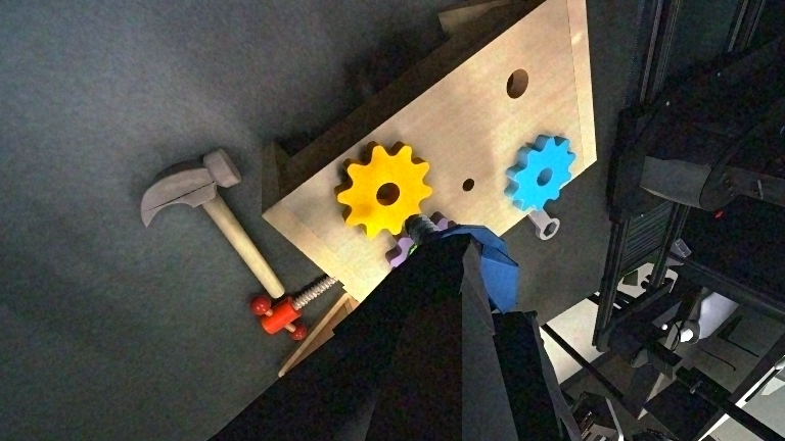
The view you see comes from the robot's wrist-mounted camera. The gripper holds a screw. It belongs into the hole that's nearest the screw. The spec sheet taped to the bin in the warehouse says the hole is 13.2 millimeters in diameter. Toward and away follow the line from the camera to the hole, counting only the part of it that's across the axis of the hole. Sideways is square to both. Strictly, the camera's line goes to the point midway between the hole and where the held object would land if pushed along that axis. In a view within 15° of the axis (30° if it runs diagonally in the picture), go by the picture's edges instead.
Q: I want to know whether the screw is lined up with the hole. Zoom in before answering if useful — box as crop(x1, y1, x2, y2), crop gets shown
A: crop(360, 160, 470, 270)
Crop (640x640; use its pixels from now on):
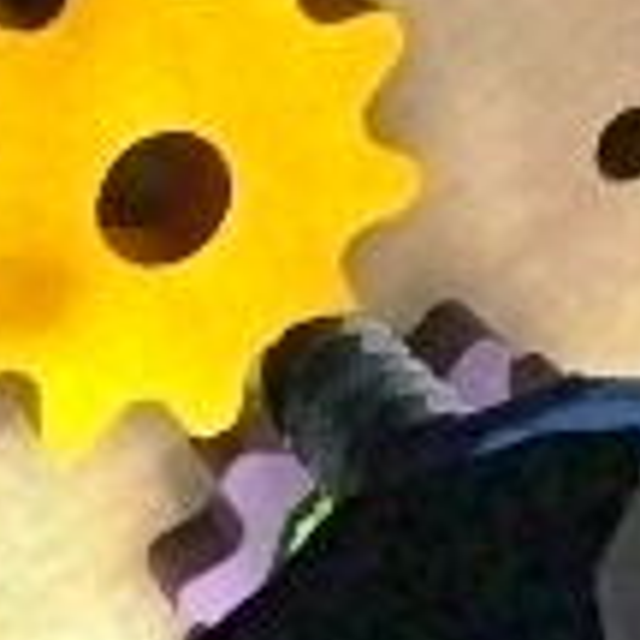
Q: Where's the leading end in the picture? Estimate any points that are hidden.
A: (321, 377)
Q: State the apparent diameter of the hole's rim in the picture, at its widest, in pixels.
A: 146
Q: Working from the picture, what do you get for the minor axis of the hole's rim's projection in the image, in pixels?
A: 123
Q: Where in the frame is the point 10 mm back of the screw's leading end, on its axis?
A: (364, 427)
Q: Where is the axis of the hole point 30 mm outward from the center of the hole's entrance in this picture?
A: (308, 352)
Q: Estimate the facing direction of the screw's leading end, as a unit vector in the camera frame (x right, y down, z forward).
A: [-0.25, -0.35, 0.90]
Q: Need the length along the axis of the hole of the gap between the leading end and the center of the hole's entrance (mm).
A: 29
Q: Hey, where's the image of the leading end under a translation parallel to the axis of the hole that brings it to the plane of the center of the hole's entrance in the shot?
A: (181, 227)
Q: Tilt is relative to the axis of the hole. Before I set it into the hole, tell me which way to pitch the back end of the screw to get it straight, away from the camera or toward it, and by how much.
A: Away from the camera by 11.5°
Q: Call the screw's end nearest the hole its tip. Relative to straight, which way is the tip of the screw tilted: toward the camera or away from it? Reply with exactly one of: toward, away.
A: away
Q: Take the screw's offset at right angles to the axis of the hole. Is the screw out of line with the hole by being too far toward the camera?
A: No
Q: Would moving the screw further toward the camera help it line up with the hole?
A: Yes
